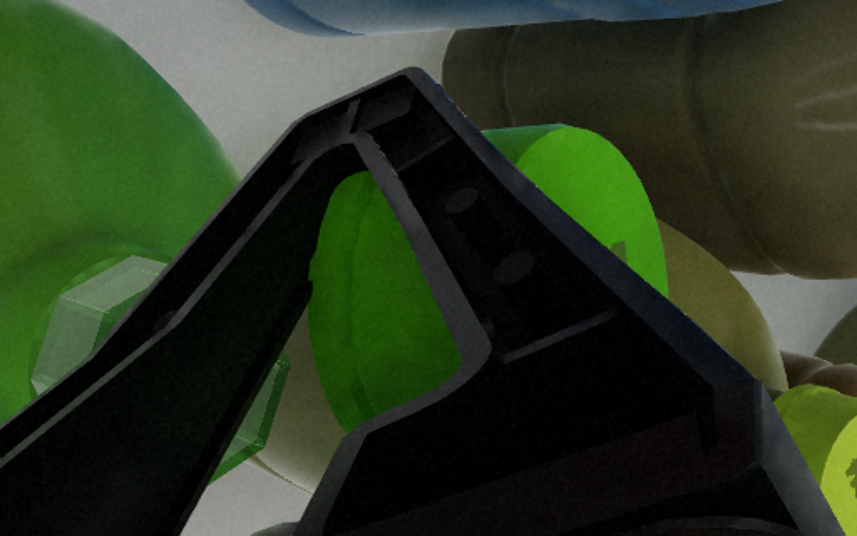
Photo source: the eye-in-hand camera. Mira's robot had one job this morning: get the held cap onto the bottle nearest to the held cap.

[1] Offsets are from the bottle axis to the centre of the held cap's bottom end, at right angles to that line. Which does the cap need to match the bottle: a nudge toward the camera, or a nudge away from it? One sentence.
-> It needs a nudge toward the camera.

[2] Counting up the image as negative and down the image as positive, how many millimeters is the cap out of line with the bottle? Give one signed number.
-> -14.8 mm

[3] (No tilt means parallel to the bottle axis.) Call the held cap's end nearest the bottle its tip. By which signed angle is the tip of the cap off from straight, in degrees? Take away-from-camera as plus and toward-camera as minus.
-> -13°

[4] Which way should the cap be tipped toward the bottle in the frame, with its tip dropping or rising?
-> rising

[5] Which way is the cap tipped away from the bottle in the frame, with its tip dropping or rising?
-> dropping

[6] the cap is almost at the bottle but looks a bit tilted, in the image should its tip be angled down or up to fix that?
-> its tip should be angled up.
